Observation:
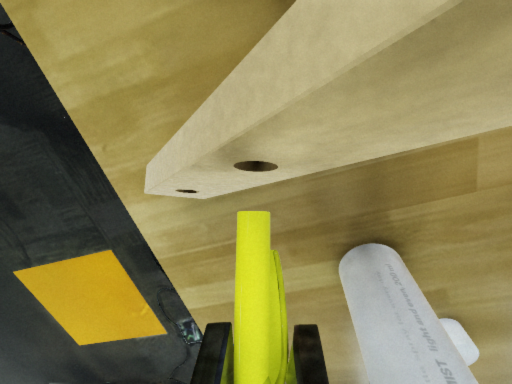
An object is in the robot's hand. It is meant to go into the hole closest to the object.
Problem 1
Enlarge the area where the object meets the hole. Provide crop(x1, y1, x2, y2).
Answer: crop(110, 110, 340, 340)
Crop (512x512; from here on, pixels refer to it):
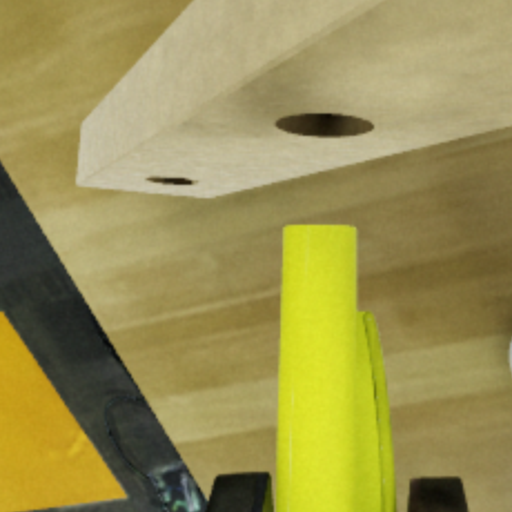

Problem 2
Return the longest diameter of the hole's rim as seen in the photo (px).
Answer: 99

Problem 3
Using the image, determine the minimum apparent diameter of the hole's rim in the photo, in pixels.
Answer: 24

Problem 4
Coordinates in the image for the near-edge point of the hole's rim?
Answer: (325, 113)

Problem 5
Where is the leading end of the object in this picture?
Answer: (320, 226)

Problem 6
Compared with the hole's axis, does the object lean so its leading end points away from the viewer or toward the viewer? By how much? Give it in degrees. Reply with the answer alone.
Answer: 1° toward

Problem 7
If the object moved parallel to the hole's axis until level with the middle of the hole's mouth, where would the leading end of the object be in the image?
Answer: (322, 134)

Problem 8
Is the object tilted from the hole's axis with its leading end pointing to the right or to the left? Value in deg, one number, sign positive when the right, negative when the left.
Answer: -1

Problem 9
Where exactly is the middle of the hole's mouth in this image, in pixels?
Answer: (324, 126)

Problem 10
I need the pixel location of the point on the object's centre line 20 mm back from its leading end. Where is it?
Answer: (319, 367)

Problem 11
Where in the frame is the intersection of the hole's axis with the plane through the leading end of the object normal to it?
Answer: (321, 224)

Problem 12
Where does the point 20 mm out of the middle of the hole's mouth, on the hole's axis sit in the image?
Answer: (320, 269)

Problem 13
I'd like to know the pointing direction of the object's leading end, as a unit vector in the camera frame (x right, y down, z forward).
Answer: [0.00, -0.99, 0.13]

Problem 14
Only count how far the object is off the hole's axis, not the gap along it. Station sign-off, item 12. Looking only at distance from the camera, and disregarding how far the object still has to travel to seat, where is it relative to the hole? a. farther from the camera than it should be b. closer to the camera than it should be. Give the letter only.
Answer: a

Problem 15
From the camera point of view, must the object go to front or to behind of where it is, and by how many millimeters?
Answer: To front, 4.8 mm

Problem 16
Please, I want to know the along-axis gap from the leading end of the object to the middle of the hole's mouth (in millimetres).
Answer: 13.8
